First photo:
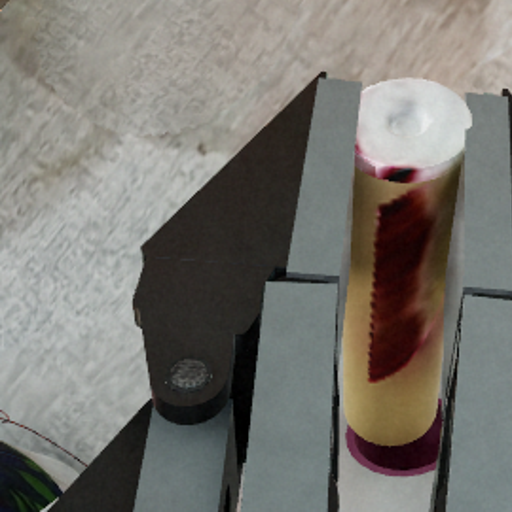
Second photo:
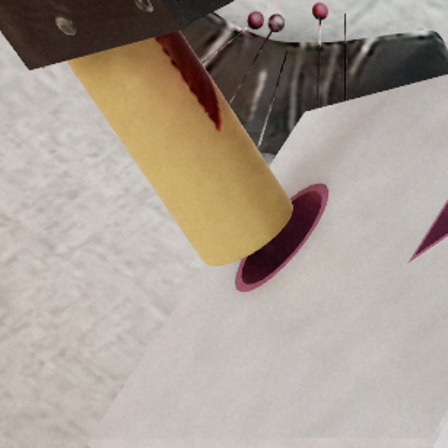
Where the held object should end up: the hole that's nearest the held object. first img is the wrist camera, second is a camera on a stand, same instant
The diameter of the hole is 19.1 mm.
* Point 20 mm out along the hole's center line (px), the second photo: (188, 161)
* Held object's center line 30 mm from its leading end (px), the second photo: (148, 84)
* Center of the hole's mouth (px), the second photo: (281, 237)
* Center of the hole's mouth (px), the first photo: (405, 432)
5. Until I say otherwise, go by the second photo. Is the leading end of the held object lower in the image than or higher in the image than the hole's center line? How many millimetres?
Lower, 2.9 mm
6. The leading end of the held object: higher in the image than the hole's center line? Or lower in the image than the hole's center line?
Lower
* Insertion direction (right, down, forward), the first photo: [-0.01, 0.84, 0.55]
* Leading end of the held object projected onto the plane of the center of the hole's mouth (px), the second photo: (271, 252)
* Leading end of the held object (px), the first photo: (390, 405)
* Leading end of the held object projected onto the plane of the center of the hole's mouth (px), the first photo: (391, 426)
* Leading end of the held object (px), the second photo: (248, 233)
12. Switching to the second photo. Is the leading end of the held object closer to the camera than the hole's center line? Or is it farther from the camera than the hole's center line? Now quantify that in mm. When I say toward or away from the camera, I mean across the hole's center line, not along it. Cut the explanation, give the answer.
Closer, 1.2 mm
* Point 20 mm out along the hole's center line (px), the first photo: (401, 348)
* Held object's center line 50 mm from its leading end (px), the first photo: (401, 224)
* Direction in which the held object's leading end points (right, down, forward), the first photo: [-0.10, 0.66, 0.75]
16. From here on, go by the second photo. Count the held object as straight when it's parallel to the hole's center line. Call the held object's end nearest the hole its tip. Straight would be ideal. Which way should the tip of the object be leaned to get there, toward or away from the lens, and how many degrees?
Toward the lens, 5°
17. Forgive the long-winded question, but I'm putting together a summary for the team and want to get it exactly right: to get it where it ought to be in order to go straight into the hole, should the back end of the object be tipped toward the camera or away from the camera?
Away
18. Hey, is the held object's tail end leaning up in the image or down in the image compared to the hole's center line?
Up
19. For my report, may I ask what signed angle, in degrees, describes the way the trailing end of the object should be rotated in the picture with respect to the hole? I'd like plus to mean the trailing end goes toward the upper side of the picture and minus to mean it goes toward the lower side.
-16°
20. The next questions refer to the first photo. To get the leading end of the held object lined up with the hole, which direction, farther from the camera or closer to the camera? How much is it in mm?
Closer, 1.8 mm
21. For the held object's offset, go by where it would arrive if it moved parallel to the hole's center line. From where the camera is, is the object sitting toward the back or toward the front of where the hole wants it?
back
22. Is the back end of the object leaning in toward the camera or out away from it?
toward
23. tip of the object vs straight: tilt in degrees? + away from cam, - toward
+16°
